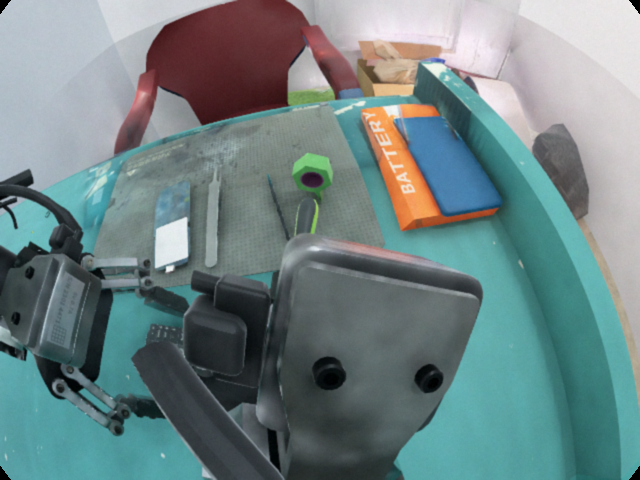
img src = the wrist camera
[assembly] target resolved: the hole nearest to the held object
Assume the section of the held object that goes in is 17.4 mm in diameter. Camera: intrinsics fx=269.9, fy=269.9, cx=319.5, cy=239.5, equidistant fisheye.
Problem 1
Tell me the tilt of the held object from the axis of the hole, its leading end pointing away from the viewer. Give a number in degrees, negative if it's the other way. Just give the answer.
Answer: -1

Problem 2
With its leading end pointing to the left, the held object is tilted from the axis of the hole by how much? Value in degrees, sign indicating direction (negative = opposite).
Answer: -1

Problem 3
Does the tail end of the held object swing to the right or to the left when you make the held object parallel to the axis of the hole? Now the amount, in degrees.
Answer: right, 1°

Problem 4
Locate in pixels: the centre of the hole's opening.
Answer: [312, 180]

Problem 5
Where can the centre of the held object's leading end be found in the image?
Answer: [309, 200]

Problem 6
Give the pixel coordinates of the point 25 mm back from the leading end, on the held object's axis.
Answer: [306, 224]

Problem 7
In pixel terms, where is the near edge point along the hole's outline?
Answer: [313, 172]

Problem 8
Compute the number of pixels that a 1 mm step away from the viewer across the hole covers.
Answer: 0.7

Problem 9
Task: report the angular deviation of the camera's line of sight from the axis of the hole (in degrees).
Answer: 47°

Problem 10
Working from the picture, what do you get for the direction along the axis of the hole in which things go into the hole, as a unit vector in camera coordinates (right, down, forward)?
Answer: [0.08, -0.86, 0.51]

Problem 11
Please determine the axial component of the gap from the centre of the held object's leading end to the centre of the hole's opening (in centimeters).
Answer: 2.5 cm

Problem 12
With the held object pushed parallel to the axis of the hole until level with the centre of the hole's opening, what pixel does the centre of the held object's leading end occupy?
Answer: [312, 180]

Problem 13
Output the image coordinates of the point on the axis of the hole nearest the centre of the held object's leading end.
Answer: [309, 201]
